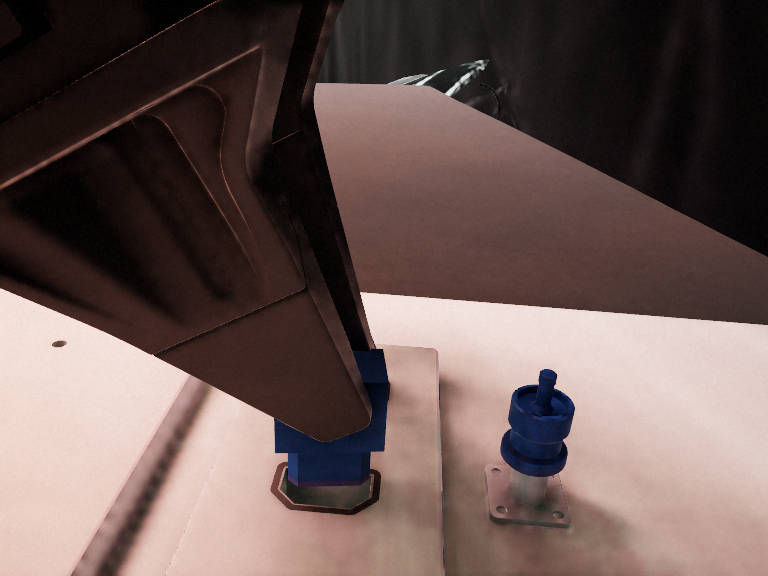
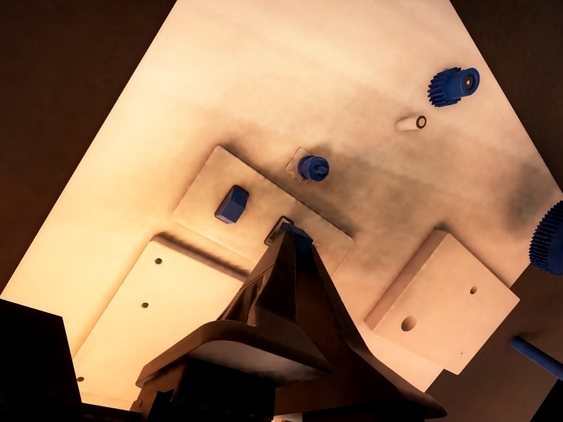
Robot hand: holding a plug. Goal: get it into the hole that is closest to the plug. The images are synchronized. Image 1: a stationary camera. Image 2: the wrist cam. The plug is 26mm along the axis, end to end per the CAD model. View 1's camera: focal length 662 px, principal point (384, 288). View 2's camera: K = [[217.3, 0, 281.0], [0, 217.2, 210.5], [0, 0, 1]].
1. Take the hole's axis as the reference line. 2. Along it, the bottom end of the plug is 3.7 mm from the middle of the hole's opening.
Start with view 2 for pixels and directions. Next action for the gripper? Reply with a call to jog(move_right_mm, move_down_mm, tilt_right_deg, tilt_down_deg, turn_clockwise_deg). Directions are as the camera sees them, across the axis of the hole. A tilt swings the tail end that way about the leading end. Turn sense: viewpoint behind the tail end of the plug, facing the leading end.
jog(0.1, 0.7, 0, 0, 0)
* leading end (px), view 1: (328, 472)
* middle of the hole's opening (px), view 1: (325, 487)
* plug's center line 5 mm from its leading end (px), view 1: (329, 453)
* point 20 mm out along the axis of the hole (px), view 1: (328, 409)
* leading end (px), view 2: (282, 235)
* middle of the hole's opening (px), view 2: (280, 234)
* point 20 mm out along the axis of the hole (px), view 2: (289, 246)
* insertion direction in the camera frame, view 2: [-0.26, -0.26, 0.93]
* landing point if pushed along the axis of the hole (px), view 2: (280, 233)
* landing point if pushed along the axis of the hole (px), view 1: (328, 486)
